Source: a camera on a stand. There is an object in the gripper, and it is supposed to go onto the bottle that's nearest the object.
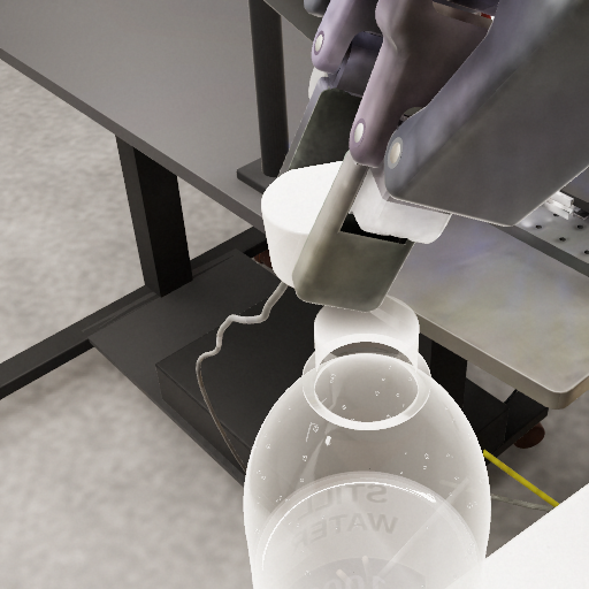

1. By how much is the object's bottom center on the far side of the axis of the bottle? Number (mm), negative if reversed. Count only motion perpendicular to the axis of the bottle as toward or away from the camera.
12.9
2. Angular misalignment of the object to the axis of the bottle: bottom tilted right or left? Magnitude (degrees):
Right, 4°
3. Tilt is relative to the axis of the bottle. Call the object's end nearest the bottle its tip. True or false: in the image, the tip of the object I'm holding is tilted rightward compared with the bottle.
True
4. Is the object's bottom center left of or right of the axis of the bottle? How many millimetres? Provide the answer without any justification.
Left, 8.5 mm
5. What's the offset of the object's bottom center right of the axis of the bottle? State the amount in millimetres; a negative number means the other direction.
-8.5
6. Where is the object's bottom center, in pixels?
[330, 253]
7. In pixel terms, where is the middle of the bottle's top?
[366, 376]
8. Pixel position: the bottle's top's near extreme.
[367, 425]
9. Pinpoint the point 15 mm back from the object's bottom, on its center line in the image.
[324, 204]
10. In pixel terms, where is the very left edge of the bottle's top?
[301, 376]
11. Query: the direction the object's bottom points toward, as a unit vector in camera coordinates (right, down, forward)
[0.13, 0.75, 0.65]
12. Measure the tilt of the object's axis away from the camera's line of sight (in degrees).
51°
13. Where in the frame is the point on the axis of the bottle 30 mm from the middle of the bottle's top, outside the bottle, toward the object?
[366, 286]
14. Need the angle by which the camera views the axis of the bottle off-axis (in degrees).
44°
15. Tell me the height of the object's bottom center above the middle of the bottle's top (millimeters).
30.1 mm
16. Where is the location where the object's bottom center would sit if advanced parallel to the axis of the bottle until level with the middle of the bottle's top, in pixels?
[333, 341]
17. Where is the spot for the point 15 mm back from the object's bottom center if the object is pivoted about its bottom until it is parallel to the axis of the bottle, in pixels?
[329, 203]
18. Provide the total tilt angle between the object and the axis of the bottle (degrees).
5°
